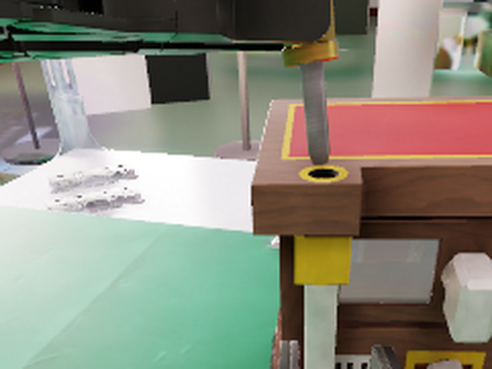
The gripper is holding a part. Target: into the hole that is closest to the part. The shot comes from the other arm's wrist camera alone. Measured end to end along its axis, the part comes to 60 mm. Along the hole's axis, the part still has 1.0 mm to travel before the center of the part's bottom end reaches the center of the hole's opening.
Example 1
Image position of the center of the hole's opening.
(323, 173)

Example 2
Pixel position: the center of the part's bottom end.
(320, 164)

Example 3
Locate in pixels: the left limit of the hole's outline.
(309, 173)

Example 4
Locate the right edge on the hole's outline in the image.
(337, 173)

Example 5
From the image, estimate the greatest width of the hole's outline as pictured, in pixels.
27 px

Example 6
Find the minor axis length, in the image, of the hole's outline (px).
9 px

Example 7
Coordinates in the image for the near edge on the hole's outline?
(323, 178)

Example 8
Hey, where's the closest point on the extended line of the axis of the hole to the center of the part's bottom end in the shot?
(323, 169)

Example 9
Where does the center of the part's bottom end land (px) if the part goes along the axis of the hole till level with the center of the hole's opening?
(320, 168)

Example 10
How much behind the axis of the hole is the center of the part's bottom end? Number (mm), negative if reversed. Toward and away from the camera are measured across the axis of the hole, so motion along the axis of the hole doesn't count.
4.3

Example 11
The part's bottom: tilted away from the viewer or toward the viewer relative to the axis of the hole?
Toward

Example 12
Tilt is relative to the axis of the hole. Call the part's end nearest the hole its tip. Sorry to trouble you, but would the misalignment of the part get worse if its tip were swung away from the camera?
No

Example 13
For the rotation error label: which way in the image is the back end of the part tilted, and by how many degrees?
Left, 7°
